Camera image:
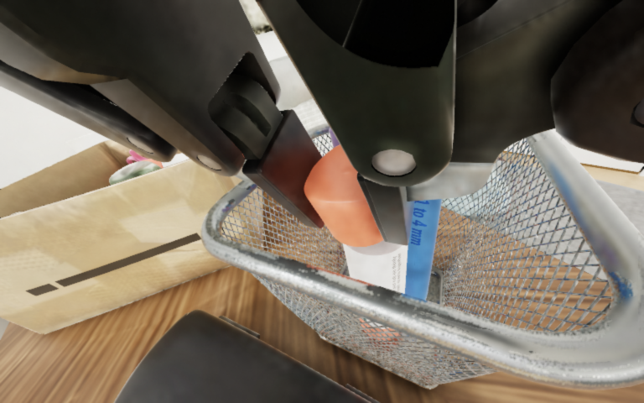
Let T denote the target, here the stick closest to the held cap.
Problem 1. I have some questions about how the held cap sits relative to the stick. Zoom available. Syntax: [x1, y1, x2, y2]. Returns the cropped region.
[270, 150, 420, 300]
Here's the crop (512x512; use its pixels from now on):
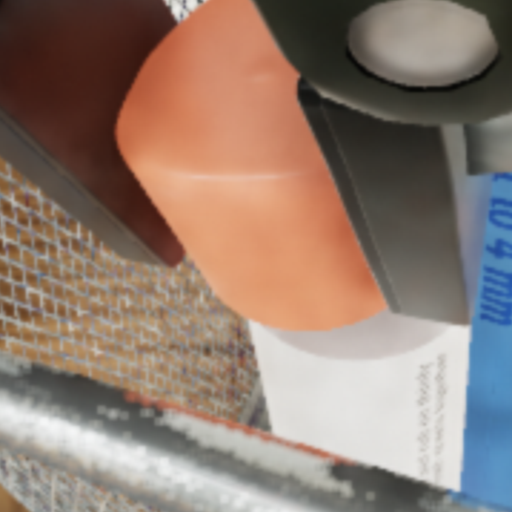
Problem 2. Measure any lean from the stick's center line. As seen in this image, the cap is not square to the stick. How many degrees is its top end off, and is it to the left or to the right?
6 degrees, to the left
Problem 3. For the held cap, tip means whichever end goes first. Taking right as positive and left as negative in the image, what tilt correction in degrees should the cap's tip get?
-6°
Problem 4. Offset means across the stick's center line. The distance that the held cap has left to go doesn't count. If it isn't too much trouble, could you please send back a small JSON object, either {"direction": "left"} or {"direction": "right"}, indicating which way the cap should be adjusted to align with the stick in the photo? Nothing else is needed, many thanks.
{"direction": "right"}
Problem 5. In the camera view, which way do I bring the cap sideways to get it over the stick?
To the right
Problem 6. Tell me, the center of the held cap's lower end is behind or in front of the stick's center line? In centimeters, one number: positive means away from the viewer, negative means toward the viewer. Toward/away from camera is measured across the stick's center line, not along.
0.13
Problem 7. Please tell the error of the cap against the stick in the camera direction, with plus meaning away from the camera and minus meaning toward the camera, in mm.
+1.3 mm
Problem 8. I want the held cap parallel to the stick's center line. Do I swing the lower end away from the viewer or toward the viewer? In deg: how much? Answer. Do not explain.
toward, 16°
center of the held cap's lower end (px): [310, 217]
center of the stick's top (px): [351, 268]
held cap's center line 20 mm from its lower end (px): [270, 101]
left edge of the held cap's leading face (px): [194, 234]
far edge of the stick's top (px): [342, 196]
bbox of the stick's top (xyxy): [241, 196, 473, 361]
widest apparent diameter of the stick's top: 232 px
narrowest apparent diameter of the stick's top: 164 px
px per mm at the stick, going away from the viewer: 6.2
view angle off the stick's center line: 45°
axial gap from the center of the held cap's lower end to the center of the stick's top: 0.74 cm
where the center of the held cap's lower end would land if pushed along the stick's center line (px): [316, 263]
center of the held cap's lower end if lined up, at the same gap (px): [347, 221]
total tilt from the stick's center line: 17°
